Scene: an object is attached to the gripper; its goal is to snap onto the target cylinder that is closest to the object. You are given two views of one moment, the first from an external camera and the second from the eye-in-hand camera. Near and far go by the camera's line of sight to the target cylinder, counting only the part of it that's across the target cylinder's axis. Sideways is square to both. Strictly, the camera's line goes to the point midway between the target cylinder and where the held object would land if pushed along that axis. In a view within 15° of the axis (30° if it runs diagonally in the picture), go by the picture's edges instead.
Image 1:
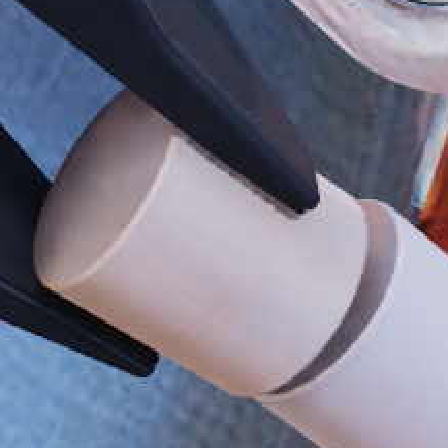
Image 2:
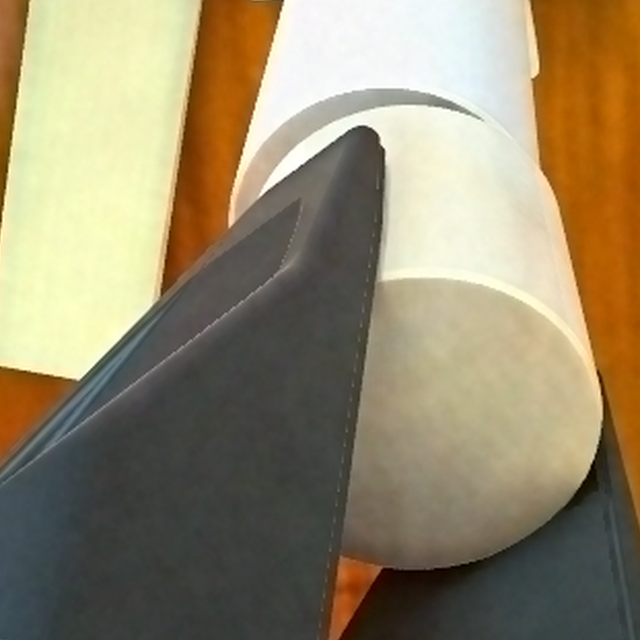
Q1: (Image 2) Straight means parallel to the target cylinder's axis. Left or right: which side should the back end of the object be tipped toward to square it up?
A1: Left

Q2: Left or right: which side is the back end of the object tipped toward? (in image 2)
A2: Right

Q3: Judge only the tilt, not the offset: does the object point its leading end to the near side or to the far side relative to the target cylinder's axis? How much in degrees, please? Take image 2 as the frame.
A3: 4° to the near side

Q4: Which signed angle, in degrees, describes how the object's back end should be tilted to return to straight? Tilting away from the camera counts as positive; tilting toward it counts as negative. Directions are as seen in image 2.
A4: -4°

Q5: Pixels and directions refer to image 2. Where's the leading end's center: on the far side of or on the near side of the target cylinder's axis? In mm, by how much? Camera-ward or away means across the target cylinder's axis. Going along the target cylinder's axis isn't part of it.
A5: 0.3 mm to the near side
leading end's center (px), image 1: [291, 295]
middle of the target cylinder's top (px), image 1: [311, 295]
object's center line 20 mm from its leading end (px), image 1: [169, 221]
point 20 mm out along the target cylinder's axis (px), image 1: [201, 211]
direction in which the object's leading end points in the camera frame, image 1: [0.79, 0.44, 0.43]
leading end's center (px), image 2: [404, 244]
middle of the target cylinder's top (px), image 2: [385, 232]
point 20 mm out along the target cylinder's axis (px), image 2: [378, 331]
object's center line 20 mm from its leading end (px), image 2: [415, 360]
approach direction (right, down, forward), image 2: [0.07, -0.48, 0.87]
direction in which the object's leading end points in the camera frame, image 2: [0.00, -0.54, 0.84]
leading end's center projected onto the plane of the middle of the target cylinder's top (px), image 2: [405, 231]
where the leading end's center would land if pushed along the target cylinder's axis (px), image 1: [307, 307]
